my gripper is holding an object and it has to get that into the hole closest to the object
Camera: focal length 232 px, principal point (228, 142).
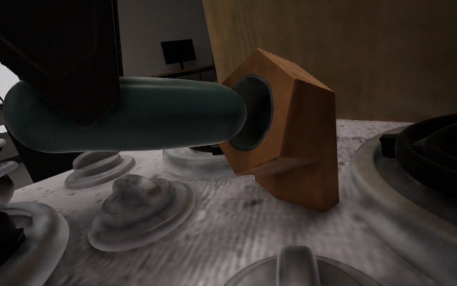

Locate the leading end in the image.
(243, 113)

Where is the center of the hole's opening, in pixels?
(245, 113)

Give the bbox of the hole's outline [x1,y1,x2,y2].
[225, 77, 270, 147]

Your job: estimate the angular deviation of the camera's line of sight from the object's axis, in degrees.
60.0°

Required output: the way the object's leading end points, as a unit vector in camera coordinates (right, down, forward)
[0.90, -0.06, 0.44]

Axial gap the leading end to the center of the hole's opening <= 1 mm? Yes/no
Yes

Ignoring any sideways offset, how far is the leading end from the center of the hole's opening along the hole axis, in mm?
0.9 mm

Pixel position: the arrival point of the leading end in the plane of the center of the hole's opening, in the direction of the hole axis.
(245, 113)

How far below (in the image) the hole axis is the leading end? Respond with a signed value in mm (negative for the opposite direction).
+0.2

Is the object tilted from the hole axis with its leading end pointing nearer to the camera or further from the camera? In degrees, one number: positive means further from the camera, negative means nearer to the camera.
-7.1

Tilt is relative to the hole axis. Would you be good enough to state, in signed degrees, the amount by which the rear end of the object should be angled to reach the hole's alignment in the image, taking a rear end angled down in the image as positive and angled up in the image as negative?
-9.5°

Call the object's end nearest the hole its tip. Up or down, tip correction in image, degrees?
Down 9.5°
